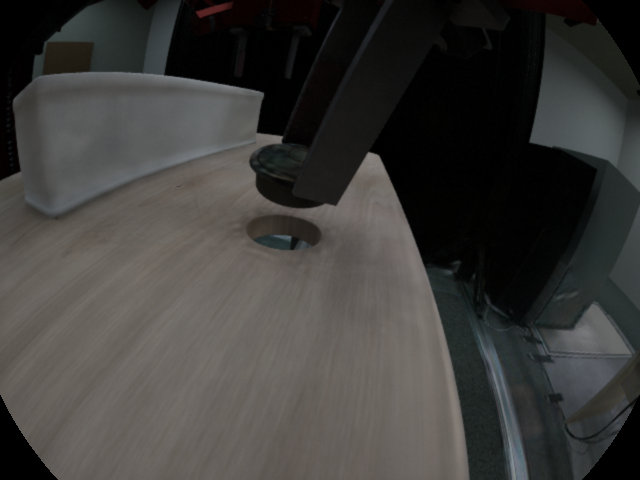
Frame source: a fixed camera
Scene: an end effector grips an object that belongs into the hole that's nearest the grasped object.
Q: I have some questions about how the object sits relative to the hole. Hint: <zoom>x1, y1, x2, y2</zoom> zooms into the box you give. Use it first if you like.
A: <zoom>220, 170, 370, 320</zoom>
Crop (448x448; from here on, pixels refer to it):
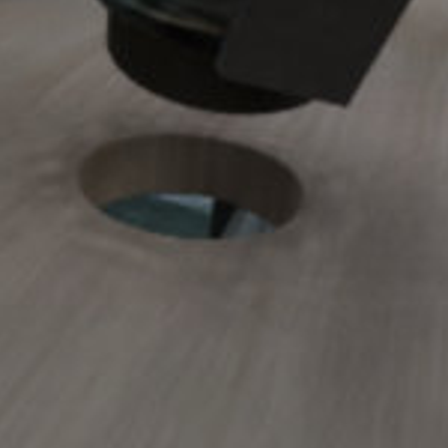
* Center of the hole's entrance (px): (191, 178)
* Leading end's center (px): (222, 45)
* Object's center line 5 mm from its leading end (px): (227, 22)
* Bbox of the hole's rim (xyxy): [77, 131, 303, 238]
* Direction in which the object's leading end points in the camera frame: [-0.21, 0.71, 0.67]
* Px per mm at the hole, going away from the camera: 2.3
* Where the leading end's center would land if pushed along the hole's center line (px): (205, 179)
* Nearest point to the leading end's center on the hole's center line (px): (207, 43)
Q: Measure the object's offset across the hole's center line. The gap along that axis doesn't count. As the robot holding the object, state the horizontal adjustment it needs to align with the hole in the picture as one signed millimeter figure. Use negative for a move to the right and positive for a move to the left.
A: +2.8 mm
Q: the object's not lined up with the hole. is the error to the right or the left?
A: to the right
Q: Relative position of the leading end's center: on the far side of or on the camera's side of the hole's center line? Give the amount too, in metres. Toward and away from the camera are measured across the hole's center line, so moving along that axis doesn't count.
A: 0.0001 m to the far side
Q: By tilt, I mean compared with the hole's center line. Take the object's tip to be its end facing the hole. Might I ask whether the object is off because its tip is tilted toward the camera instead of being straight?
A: No
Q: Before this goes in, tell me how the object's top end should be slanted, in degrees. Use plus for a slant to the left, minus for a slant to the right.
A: +2°
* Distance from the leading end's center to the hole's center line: 0.0028 m
